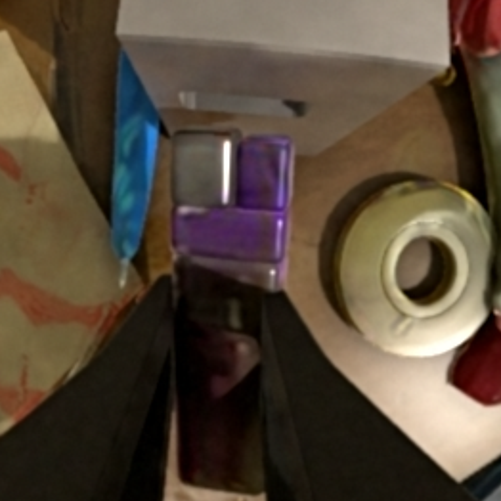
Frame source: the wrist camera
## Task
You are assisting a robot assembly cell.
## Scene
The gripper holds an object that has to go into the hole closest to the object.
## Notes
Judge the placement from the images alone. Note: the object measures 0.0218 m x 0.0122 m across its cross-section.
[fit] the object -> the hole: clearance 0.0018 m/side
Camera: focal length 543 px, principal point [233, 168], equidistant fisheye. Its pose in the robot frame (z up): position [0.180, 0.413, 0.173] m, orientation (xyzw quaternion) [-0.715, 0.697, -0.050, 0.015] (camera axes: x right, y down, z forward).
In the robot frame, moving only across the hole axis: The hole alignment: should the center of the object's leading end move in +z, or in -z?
-z

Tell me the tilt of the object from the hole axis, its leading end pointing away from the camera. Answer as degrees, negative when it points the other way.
-15

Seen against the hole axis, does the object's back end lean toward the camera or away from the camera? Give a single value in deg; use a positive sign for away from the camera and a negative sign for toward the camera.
15

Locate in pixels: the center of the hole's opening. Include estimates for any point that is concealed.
[245, 105]

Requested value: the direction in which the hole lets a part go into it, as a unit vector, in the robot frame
[1.00, -0.05, 0.00]

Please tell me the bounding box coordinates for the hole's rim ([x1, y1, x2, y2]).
[178, 91, 316, 118]

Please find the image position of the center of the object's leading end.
[232, 129]

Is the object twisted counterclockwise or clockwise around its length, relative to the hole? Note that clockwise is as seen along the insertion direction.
Counterclockwise

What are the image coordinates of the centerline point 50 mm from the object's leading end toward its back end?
[226, 368]

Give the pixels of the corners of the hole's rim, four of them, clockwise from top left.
[178, 91], [316, 102], [302, 118], [183, 108]

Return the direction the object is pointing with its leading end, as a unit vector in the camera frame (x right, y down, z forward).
[0.03, -0.99, -0.17]

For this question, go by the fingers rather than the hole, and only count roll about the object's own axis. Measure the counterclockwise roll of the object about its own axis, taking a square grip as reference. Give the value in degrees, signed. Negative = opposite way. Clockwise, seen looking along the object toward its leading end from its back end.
11

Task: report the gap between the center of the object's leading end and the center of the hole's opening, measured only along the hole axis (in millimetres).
5.8 mm

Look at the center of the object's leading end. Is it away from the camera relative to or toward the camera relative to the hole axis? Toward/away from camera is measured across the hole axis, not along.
Toward

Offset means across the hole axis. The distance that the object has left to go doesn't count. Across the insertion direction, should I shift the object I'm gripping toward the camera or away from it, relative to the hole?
I should shift it away from the camera.

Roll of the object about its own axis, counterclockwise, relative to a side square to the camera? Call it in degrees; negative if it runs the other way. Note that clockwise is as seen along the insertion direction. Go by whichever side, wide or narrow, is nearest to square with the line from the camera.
11

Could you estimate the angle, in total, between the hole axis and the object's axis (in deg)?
16 degrees
